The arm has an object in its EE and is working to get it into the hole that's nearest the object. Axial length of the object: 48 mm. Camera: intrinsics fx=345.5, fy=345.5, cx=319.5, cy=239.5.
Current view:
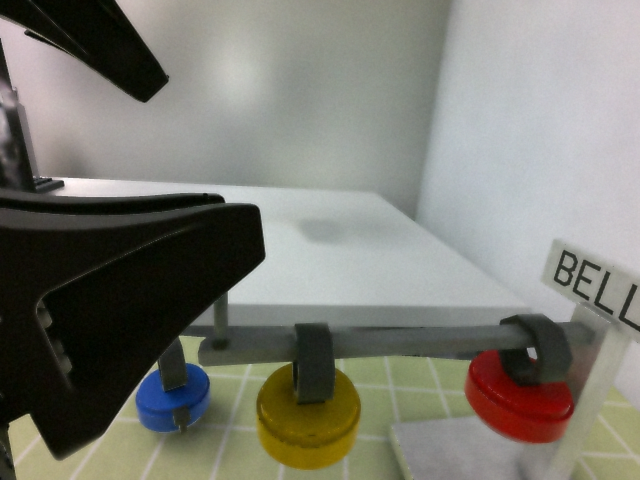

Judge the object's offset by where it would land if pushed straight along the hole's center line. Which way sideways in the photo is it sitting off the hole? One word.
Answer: right
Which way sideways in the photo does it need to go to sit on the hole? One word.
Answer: left
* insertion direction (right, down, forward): [-0.06, 0.93, 0.35]
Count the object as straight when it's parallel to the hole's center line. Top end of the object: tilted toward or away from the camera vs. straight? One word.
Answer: away
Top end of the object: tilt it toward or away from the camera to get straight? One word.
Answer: toward
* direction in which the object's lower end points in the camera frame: [-0.06, 0.96, 0.27]
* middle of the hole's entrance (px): (220, 344)
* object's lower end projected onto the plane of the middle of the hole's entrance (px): (221, 343)
